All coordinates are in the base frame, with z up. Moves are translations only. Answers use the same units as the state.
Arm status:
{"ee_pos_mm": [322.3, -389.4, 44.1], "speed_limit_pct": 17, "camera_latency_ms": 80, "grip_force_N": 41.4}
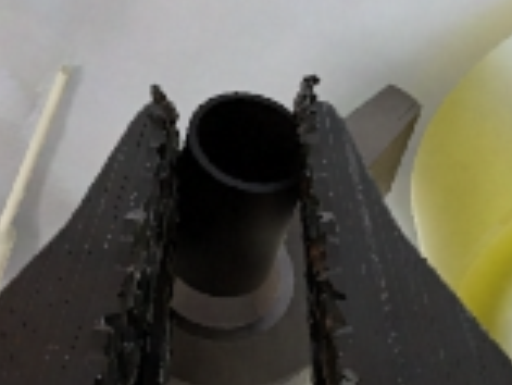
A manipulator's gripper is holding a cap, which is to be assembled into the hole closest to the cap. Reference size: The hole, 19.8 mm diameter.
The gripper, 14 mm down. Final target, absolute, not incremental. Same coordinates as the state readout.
[322.3, -389.4, 30.1]
